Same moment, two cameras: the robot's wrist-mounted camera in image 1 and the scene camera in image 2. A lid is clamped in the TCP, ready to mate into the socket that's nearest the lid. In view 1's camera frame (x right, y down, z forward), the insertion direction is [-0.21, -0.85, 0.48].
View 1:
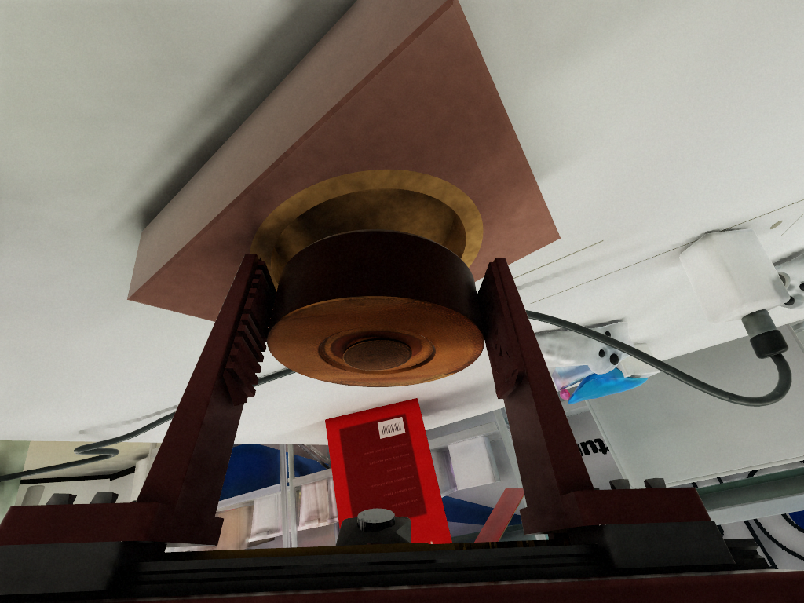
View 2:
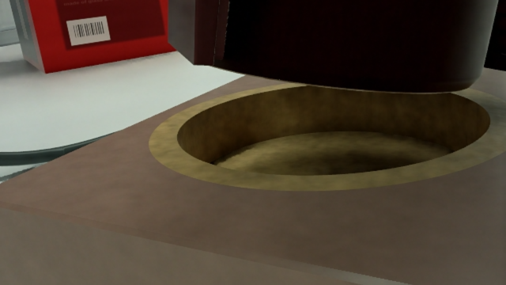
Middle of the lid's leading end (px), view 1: x=379, y=292
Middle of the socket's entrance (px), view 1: x=373, y=264
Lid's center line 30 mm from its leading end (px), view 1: x=377, y=358
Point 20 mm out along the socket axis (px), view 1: x=381, y=302
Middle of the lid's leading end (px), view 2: x=323, y=65
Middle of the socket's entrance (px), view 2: x=326, y=117
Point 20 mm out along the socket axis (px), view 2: x=322, y=47
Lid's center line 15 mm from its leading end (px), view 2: x=331, y=9
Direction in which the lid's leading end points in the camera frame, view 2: [-0.09, 0.96, 0.28]
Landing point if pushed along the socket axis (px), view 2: x=326, y=117
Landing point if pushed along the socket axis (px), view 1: x=373, y=264
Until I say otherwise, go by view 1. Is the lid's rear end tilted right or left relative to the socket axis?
Left
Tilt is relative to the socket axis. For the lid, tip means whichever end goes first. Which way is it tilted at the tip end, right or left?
right
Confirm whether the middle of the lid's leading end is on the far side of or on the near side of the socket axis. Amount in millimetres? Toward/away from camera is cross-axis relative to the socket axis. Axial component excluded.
Near side, 0.3 mm
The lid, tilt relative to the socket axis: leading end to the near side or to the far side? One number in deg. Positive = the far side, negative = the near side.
3
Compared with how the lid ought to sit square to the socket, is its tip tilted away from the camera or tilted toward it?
Away from the camera
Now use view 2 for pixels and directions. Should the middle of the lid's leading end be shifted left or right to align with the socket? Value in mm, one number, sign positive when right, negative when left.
-0.2
